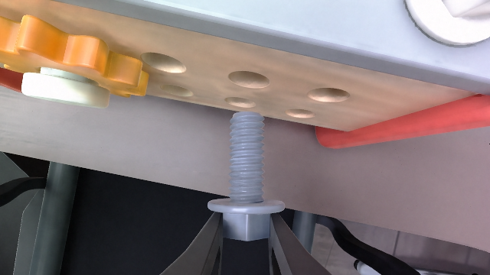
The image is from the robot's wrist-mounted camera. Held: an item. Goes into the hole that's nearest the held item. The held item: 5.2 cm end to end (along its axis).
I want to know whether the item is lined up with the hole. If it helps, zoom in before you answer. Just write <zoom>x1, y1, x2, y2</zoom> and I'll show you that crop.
<zoom>160, 20, 390, 250</zoom>
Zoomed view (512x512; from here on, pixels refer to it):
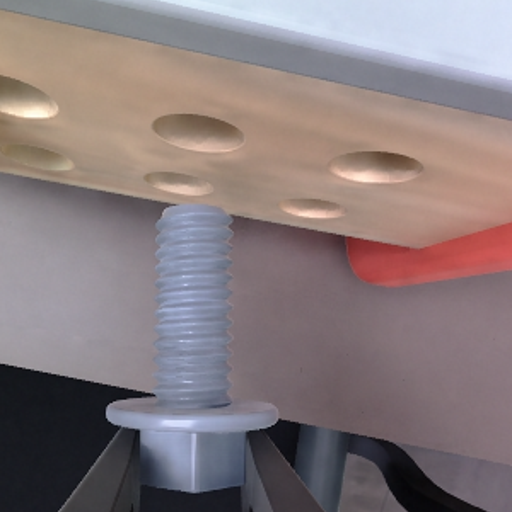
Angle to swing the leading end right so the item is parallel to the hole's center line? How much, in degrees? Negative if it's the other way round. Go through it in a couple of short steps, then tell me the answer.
Leading end at [196, 211]
50 mm back along its center line: [194, 466]
If it were straight, that would be at [157, 462]
The difference has a component of 36.7 px right
At about 5.23 px/mm, that's 36.7 / 5.23 = 7.0 mm
Its rear end leans asin(7.0 / 50) = 8° that way, so its leading end points left
Answer: 8
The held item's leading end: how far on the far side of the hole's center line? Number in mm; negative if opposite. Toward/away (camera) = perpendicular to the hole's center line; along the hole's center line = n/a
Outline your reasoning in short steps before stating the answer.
Leading end at [196, 211], hole at [198, 134]
Gap along the axis ≈ 11.9 mm
Pushed straight in, it lands at [205, 157]
Its miss has a component of 21.8 px to the far side
Scale that way ≈ 1.85 px/mm
Offset = 21.8 / 1.85 = 11.8 mm
Answer: 11.8
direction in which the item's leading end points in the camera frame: [0.01, -0.99, 0.16]
